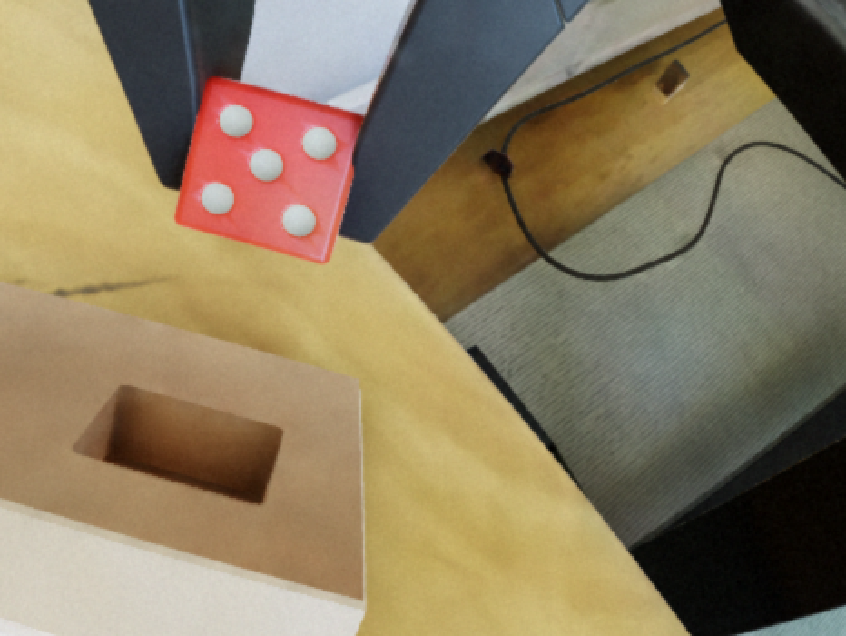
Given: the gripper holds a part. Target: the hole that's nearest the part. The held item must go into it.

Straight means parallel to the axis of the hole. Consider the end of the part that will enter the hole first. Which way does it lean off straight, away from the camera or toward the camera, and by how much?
Toward the camera, 2°

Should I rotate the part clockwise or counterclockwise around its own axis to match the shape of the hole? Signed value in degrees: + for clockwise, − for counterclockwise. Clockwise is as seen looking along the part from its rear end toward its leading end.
-1

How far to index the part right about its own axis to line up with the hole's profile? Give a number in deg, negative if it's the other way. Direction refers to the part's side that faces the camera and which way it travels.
1

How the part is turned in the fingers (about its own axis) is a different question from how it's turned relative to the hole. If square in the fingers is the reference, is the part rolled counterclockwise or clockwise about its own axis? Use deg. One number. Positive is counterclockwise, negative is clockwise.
4

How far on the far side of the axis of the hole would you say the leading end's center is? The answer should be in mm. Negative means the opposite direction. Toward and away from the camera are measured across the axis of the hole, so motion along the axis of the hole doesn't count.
10.3

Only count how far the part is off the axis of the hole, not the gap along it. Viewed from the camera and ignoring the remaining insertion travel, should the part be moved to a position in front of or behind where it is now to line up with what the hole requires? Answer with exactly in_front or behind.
in_front

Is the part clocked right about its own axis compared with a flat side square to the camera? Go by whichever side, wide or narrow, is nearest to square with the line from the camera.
no

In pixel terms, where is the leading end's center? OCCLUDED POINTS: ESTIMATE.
x=259, y=234

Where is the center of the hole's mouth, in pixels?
x=186, y=438

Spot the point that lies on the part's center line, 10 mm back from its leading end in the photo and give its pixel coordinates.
x=284, y=141

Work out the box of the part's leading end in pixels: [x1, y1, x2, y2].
[171, 206, 334, 269]

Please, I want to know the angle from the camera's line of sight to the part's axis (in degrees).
80 degrees

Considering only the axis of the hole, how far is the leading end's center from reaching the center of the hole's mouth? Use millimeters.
19.5 mm

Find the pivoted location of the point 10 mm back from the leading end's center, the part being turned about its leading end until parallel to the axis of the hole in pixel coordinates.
x=284, y=141

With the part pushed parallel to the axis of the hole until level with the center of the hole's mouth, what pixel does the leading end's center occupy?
x=215, y=403
